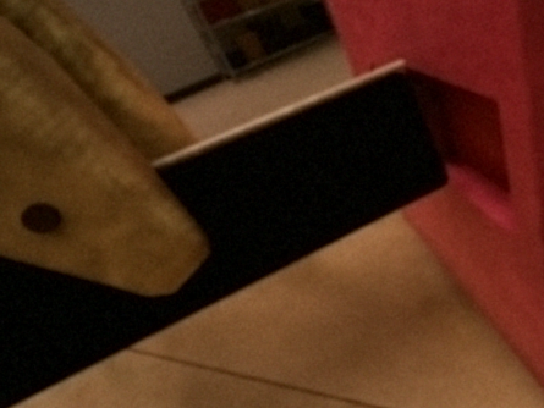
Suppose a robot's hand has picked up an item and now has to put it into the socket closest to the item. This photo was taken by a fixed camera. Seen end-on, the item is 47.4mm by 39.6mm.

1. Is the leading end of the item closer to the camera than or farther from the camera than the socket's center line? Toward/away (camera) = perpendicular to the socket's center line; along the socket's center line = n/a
Farther
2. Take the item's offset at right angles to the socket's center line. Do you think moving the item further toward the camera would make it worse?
No
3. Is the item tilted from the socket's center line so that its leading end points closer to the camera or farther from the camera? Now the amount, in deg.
Closer, 1 degree
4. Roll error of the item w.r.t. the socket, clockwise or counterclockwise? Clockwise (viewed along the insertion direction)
Counterclockwise
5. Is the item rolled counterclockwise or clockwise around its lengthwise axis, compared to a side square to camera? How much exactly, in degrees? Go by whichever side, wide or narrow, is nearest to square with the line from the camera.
Clockwise, 5 degrees
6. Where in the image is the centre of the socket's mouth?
(455, 144)
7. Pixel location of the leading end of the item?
(407, 124)
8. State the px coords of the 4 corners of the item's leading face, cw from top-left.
(372, 82), (404, 58), (455, 181), (408, 168)
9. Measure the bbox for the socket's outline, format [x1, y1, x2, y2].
[404, 66, 517, 238]
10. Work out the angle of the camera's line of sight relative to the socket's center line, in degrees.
68 degrees
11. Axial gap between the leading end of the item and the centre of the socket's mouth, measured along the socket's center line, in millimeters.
7.4 mm
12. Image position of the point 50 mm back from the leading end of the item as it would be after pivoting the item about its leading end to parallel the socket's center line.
(272, 186)
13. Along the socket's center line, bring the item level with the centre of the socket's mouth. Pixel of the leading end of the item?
(425, 116)
